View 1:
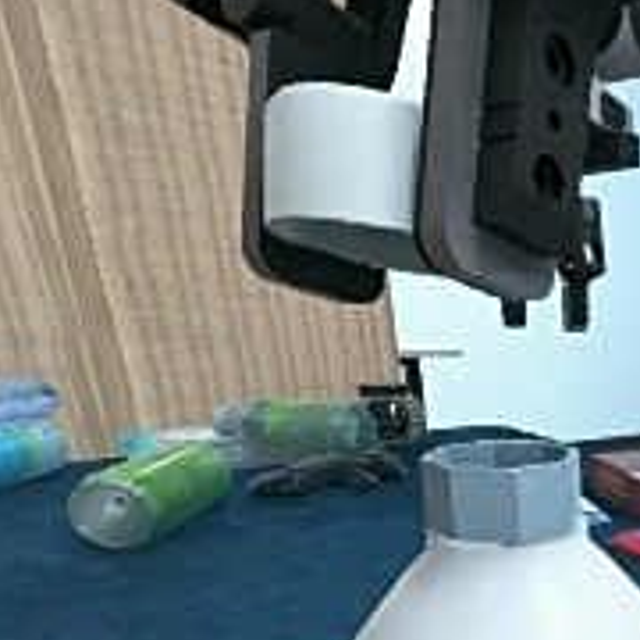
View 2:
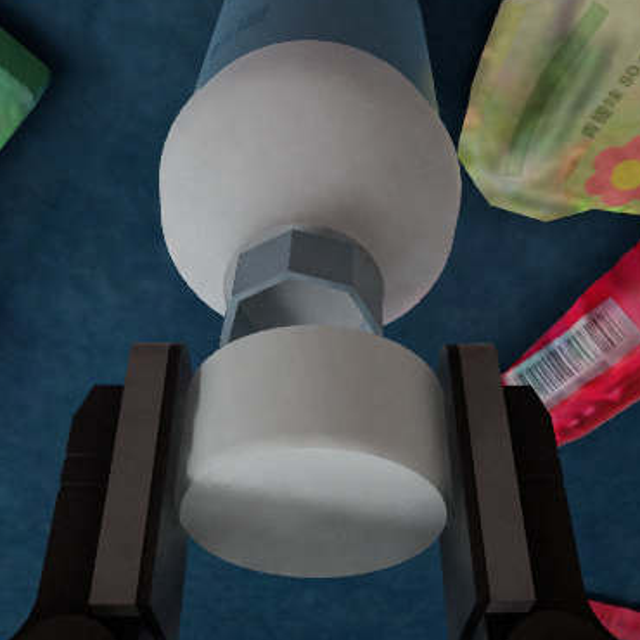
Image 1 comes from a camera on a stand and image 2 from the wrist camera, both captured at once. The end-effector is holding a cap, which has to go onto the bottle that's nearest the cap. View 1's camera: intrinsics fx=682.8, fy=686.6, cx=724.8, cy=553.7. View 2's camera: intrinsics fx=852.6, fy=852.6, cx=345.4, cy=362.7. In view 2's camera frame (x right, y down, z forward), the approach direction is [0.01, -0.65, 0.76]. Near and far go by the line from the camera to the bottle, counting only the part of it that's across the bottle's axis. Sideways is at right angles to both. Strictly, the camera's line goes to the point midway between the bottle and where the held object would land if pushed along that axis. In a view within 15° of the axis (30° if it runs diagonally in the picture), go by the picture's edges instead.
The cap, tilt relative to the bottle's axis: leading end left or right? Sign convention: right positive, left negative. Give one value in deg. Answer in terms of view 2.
-1
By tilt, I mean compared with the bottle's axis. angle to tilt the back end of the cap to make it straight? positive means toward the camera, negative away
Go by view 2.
+11°
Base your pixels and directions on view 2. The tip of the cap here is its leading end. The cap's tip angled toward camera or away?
toward
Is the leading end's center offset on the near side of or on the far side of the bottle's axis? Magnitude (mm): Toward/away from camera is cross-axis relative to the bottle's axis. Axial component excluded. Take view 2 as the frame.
Near side, 16.3 mm
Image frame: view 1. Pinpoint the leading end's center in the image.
[396, 252]
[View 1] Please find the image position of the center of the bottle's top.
[502, 453]
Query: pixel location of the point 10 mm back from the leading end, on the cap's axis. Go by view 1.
[397, 187]
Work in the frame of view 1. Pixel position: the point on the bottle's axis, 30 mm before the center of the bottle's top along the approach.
[490, 292]
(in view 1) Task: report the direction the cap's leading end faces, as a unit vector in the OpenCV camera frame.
[-0.10, 0.98, 0.17]
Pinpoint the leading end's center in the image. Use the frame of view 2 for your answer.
[316, 409]
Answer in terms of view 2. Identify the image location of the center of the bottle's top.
[300, 339]
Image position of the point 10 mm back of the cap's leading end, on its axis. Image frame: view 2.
[314, 470]
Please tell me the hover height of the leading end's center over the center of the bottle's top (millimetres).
35.5 mm
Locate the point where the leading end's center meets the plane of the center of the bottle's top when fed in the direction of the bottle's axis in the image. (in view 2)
[322, 267]
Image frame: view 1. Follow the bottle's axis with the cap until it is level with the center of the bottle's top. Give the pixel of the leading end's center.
[421, 465]
